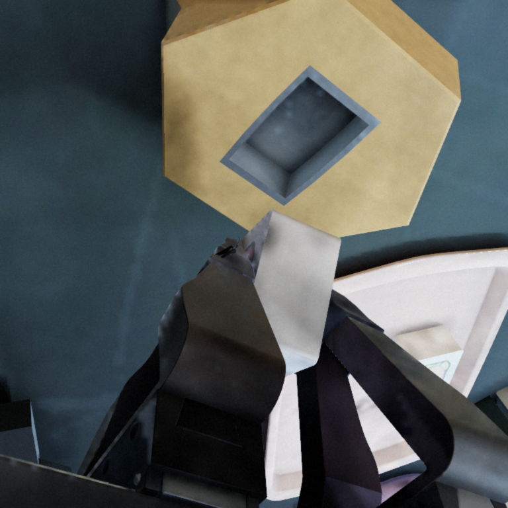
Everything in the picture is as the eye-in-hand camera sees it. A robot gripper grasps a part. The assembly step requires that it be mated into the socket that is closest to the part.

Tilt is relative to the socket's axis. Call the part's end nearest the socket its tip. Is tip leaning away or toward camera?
toward
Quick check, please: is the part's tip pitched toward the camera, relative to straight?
Yes
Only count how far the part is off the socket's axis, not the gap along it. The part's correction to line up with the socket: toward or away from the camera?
Toward
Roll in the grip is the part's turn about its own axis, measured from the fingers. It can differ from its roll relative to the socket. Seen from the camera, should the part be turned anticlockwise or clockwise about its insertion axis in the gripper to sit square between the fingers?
Clockwise
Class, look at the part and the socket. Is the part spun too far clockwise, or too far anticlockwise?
anticlockwise
